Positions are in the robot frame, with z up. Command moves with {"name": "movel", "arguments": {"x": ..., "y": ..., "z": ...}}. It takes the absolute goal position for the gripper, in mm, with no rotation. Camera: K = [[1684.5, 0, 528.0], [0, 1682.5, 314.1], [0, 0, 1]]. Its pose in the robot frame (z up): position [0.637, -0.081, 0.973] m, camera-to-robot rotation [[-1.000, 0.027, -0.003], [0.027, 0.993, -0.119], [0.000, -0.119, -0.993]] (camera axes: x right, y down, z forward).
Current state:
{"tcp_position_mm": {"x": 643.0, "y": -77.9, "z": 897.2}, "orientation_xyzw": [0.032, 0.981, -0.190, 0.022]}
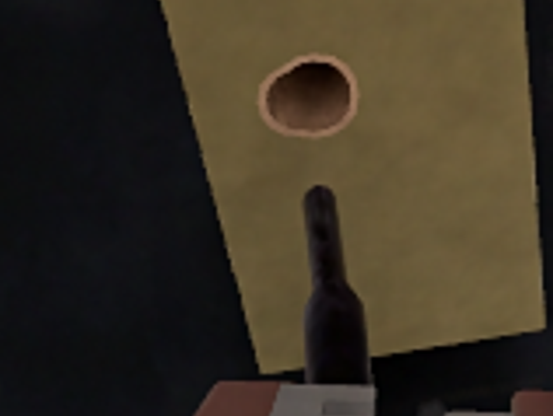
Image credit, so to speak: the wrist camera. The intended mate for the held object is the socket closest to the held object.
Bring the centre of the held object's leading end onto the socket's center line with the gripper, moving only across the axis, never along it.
{"name": "movel", "arguments": {"x": 642.6, "y": -81.5, "z": 902.2}}
